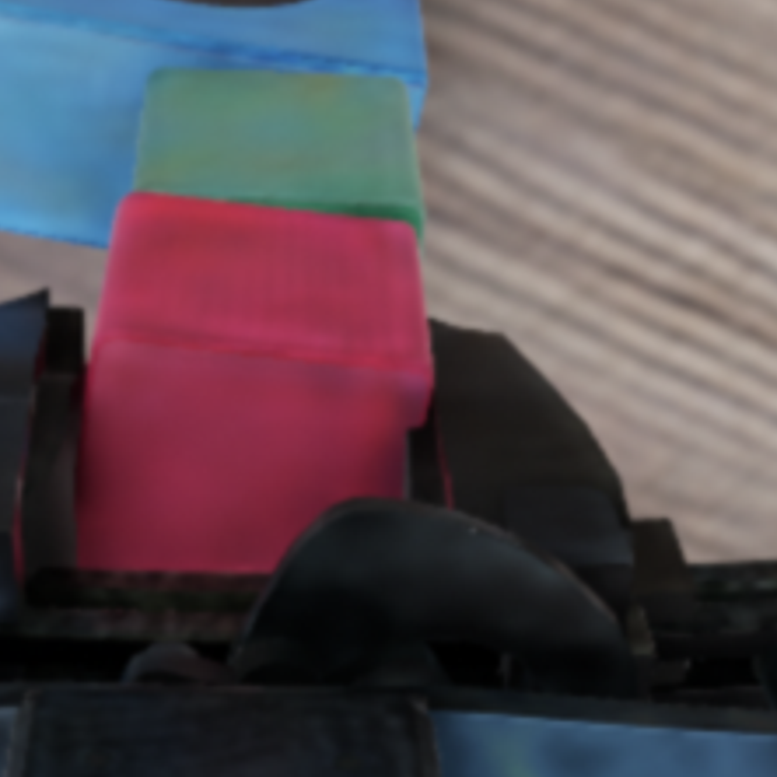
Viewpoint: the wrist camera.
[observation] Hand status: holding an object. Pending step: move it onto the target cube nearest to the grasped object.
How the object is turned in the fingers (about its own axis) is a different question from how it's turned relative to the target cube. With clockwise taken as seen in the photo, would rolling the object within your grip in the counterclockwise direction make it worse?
No

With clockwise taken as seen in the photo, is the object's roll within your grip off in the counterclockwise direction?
No

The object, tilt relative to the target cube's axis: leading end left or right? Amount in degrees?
left, 1 degree

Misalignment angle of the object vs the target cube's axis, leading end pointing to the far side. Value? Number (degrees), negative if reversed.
+4

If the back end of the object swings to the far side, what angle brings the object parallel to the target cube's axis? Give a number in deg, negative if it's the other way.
+4

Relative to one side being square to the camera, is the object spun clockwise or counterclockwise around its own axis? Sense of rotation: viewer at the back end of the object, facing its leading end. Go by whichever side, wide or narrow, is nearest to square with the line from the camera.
clockwise

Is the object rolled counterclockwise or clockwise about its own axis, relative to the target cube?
clockwise

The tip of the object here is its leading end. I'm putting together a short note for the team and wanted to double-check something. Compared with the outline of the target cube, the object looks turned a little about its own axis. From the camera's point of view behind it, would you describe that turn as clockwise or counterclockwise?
Clockwise

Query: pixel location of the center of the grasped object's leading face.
(247,332)

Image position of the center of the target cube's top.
(272,323)

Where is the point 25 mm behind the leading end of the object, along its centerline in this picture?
(245,467)

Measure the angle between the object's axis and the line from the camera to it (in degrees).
30 degrees

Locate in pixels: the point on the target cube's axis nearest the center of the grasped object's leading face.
(272,331)

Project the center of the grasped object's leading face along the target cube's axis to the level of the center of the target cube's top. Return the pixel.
(247,324)

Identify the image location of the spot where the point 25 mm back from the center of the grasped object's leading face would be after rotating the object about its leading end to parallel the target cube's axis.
(241,481)
